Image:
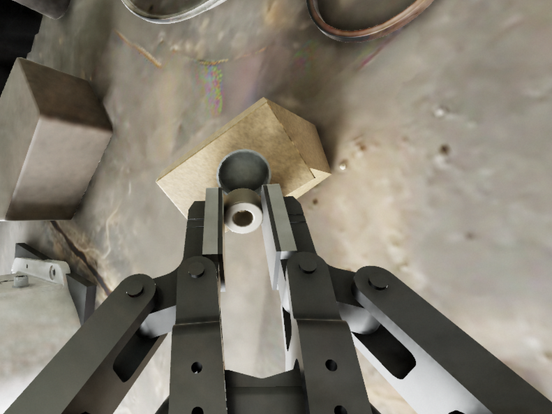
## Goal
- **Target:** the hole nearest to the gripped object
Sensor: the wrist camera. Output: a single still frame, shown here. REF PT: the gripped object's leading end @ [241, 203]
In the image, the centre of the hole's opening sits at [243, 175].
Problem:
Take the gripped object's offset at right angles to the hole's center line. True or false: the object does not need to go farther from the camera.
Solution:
True

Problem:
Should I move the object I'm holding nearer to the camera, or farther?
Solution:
I should move it nearer.

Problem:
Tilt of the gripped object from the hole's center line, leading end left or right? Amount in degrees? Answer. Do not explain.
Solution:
0°

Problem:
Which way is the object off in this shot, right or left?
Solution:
It's off to the left.

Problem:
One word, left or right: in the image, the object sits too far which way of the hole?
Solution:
left

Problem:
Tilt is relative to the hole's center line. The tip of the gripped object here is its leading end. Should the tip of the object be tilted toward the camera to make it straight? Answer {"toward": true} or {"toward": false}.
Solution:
{"toward": false}

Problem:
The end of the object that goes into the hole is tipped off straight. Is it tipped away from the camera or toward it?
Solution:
toward
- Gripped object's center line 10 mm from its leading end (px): [243, 217]
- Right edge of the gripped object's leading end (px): [261, 201]
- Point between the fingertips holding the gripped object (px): [243, 213]
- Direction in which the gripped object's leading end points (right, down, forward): [0.03, -0.59, 0.81]
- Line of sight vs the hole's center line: 19°
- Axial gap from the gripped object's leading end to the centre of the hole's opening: 3 mm
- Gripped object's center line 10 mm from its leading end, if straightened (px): [242, 213]
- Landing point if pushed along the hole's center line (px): [241, 201]
